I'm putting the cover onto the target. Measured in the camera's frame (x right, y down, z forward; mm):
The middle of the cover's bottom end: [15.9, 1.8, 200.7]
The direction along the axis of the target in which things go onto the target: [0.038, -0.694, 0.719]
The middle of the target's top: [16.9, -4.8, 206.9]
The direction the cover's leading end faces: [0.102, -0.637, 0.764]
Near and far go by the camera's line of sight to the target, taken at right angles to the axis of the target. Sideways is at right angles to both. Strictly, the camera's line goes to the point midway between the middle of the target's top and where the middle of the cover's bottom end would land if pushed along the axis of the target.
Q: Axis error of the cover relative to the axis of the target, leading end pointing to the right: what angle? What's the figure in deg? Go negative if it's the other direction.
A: 3

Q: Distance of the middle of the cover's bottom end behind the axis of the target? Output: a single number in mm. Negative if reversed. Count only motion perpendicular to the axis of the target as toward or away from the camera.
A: 0.4

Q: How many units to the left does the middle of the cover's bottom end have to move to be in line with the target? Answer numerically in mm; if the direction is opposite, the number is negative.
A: -0.8
